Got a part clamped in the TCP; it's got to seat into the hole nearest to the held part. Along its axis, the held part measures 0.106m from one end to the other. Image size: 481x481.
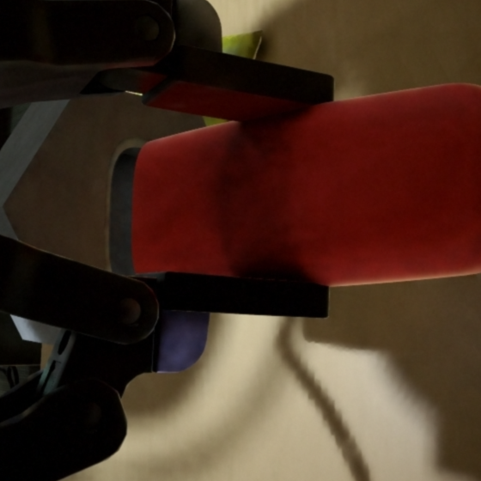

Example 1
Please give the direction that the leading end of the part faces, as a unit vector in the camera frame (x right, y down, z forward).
[-0.64, 0.05, 0.77]
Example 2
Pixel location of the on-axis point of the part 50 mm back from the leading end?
(289, 199)
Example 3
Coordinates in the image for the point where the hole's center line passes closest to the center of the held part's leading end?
(201, 213)
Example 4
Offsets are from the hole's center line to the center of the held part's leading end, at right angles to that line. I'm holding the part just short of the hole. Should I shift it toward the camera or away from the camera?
I should shift it away from the camera.
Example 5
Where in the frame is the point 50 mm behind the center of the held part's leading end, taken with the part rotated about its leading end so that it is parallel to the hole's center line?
(291, 203)
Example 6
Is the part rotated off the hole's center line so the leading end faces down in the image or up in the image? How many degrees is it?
Down, 1°
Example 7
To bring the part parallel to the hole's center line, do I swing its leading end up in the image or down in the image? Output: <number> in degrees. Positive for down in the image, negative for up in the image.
-1
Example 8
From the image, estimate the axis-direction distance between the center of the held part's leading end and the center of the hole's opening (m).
0.0310 m
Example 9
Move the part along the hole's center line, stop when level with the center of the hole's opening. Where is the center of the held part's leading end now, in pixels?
(102, 220)
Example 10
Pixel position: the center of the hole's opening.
(141, 219)
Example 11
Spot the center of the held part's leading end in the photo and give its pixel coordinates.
(160, 215)
